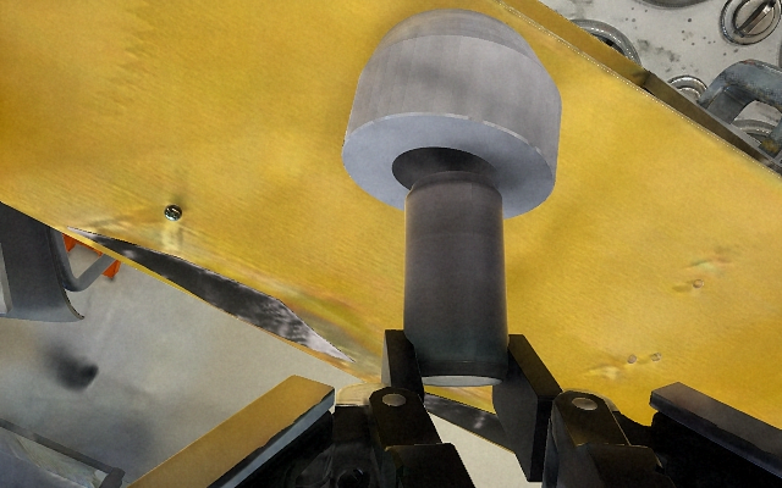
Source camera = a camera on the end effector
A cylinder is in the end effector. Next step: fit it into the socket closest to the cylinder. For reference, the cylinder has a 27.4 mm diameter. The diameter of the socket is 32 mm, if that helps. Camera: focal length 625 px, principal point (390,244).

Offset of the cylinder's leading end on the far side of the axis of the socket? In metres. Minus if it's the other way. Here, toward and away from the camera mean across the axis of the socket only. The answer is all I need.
-0.0025
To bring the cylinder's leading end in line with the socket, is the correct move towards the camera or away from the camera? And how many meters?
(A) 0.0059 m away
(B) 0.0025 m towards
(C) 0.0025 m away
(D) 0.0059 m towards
C
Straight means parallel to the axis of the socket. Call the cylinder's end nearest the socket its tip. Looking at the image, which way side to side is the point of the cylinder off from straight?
Left
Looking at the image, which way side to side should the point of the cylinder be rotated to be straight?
Right
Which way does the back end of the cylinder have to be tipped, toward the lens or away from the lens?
Toward the lens
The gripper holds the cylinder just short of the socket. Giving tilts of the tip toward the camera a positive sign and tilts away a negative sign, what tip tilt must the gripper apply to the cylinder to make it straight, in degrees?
-3°
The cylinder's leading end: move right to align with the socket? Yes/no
no
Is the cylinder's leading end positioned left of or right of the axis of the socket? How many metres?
0.0028 m right
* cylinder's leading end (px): (453,189)
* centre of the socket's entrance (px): (445,176)
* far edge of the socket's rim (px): (441,200)
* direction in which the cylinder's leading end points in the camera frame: [0.02, -0.94, 0.33]
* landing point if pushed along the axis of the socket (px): (455,173)
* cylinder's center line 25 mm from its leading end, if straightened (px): (440,270)
